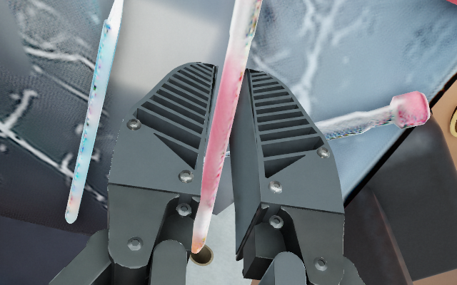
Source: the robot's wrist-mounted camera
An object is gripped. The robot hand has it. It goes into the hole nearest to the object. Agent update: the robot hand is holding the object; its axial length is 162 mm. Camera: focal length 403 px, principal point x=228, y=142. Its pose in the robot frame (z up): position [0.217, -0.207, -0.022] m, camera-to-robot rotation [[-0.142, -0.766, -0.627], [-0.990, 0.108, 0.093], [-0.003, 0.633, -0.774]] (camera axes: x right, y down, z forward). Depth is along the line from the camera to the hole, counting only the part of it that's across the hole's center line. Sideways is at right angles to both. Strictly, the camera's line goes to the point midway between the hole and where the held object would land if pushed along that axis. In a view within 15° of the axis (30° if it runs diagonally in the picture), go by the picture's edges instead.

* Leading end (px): x=194, y=250

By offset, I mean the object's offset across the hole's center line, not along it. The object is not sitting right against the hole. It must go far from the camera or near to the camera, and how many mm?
Far from the camera, by 4 mm.

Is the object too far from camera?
No

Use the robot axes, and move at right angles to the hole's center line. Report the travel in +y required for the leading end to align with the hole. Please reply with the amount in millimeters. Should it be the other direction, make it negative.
-4
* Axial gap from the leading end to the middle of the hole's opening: 5 mm
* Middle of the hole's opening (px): x=200, y=254

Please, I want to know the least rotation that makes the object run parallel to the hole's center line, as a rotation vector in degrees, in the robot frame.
[-5, -8, -10]
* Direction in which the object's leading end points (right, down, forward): [-0.19, 0.85, 0.49]

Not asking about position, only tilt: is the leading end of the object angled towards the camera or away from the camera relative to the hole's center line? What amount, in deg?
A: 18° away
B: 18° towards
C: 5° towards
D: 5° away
C

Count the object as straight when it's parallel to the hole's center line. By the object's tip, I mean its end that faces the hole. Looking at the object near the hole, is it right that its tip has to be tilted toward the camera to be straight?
No
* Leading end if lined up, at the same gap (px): x=204, y=248
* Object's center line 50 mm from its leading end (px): x=215, y=155
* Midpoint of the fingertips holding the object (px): x=223, y=88
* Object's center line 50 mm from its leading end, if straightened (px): x=237, y=173

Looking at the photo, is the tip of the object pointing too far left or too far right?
It's pointing too far right.

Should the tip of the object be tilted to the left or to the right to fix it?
The tip should be tilted to the left.
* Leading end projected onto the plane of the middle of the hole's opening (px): x=191, y=256

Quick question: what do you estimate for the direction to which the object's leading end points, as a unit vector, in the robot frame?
[-0.93, 0.33, 0.16]

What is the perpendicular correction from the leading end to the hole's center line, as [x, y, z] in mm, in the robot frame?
[-2.1, -3.8, -2.2]
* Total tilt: 14°
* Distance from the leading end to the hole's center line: 5 mm
